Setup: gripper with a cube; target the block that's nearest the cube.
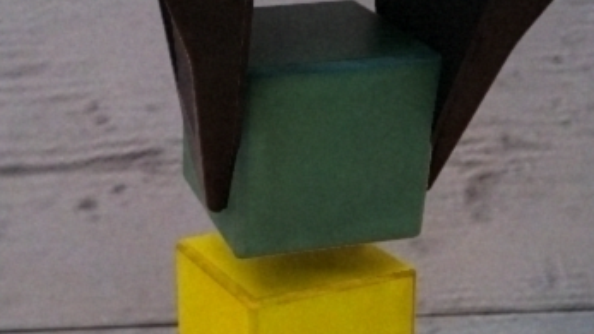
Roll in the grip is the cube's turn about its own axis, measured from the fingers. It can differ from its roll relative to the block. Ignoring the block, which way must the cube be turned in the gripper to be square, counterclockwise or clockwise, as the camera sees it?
It must be turned clockwise in the gripper.
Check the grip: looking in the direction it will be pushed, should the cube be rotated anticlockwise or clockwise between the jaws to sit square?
It should be rotated clockwise between the jaws.
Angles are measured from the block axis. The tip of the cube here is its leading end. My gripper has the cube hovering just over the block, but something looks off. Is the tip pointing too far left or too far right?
Too far left.
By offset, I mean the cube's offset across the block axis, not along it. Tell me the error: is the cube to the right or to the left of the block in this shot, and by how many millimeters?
To the right, 1 millimeter
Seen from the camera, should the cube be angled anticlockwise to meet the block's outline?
Yes
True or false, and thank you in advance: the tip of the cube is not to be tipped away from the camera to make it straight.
True
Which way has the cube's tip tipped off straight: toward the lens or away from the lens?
Away from the lens, by 7.6°.
